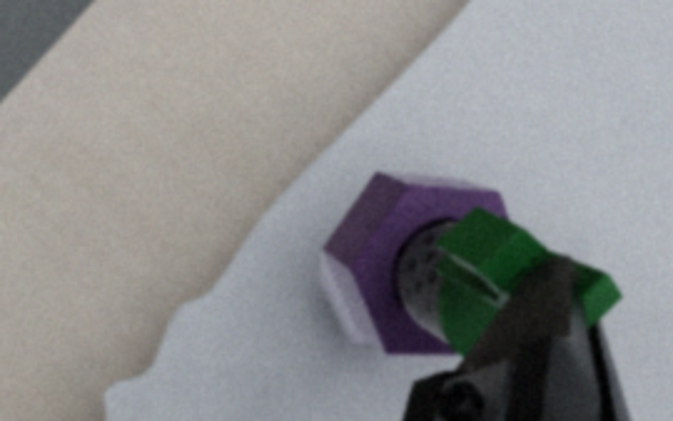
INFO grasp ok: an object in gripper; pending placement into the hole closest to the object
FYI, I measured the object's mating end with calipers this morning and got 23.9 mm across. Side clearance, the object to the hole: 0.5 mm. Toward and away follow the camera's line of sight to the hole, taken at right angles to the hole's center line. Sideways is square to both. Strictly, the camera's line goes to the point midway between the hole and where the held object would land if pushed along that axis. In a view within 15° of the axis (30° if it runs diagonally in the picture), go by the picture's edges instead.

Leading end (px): (441, 271)
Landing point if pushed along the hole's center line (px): (437, 269)
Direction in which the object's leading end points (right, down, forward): [-0.41, -0.25, 0.88]
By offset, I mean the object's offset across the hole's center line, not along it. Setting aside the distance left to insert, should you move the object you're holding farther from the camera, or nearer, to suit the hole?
Farther
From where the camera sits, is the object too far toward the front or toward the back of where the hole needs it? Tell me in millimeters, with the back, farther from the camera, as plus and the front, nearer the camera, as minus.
-2.1 mm
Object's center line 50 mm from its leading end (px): (564, 338)
